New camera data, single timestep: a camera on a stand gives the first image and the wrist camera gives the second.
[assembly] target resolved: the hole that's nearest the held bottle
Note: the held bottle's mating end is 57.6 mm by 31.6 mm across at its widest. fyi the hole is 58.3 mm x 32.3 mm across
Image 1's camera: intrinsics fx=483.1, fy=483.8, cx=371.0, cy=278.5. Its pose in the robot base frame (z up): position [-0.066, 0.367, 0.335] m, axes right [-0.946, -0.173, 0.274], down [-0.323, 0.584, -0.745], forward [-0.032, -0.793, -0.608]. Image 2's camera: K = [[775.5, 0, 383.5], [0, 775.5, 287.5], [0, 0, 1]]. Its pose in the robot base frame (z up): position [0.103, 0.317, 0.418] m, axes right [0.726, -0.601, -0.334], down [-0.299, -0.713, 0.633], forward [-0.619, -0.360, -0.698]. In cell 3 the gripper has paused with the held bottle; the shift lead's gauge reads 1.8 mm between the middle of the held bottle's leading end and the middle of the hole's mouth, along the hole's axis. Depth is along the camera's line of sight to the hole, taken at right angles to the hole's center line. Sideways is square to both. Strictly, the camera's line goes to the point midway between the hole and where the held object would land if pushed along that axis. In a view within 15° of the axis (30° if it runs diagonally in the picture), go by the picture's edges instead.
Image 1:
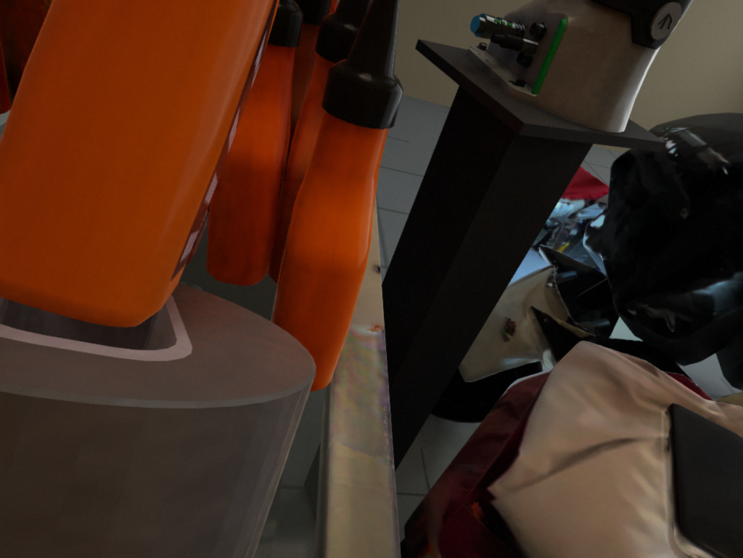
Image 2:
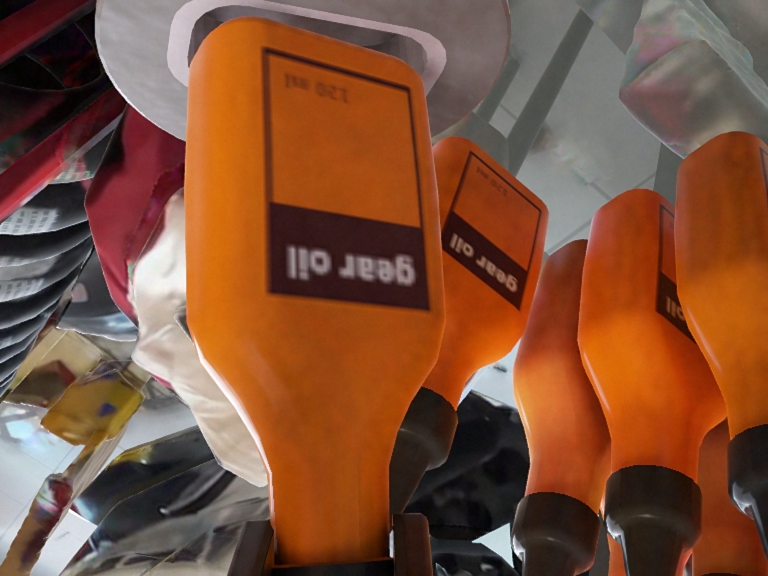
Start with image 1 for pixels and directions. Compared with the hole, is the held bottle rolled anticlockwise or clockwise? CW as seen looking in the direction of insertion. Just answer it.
clockwise
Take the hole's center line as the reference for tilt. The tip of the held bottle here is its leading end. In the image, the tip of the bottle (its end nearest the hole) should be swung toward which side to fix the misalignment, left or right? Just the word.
right
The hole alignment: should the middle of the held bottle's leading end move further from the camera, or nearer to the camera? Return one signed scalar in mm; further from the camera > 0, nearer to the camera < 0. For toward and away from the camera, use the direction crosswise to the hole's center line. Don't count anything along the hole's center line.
0.1
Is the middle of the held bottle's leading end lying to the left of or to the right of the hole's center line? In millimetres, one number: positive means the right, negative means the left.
-0.7
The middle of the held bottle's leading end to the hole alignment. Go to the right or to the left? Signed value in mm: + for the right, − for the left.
0.7
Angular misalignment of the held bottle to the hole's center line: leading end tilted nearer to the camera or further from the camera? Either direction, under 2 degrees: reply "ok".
ok
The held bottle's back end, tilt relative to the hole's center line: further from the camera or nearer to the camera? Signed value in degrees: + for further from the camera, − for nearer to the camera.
1.3
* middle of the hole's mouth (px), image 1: (89, 297)
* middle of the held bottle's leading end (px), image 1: (88, 288)
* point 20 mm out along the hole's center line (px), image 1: (118, 207)
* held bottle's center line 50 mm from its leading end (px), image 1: (172, 65)
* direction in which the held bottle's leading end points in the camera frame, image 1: [-0.35, 0.94, 0.01]
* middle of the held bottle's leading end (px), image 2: (309, 68)
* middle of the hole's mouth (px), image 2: (309, 63)
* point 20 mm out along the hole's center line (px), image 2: (311, 132)
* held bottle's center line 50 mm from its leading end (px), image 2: (318, 255)
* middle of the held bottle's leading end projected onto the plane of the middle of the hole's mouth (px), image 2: (309, 61)
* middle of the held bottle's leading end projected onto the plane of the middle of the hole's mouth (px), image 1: (86, 297)
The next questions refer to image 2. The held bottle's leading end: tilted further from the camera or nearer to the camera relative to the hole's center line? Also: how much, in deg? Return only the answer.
nearer, 3.0 degrees
